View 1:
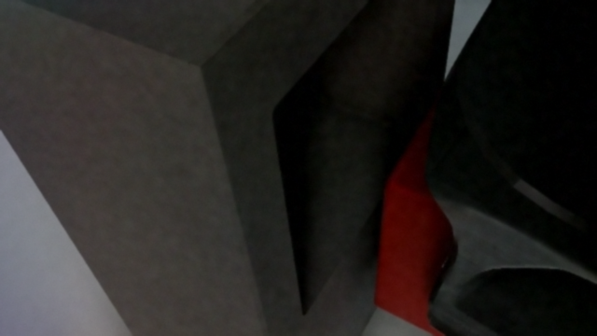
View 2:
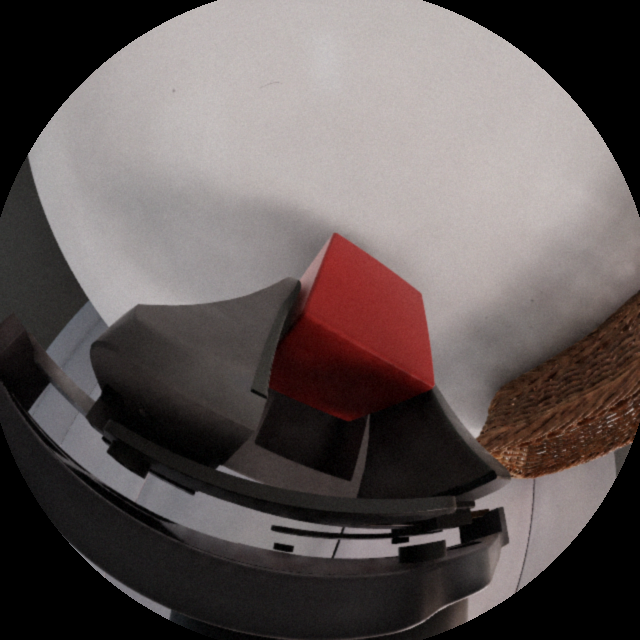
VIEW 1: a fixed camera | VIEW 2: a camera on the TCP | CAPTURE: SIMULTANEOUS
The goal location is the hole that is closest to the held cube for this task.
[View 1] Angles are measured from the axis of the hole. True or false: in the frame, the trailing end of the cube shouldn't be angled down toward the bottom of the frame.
True
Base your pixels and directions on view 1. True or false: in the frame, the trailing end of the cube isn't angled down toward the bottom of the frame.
False
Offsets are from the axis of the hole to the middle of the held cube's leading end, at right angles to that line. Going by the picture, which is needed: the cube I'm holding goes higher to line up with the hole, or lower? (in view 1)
higher
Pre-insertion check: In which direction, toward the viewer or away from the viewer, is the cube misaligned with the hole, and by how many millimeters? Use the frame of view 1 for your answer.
Away from the viewer, 28.3 mm
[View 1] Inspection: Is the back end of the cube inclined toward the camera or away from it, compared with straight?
The back end is inclined 3° away from the camera.
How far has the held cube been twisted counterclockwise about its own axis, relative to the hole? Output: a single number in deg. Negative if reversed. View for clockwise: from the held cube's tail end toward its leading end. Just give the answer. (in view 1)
4
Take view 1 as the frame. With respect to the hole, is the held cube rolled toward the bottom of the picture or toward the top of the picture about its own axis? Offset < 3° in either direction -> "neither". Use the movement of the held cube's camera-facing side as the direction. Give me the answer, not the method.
Down
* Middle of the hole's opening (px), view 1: [370, 127]
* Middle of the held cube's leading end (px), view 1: [428, 161]
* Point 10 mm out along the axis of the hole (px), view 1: [425, 147]
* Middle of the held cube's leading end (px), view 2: [314, 358]
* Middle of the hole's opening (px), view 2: [323, 416]
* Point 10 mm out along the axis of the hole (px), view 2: [334, 413]
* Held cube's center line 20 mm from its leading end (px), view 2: [336, 339]
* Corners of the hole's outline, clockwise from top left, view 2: [297, 348], [373, 393], [351, 481], [253, 443]
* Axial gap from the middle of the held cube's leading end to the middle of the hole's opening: 5.3 mm
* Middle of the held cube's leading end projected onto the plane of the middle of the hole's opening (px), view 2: [309, 362]
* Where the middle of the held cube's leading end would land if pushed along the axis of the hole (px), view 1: [405, 153]
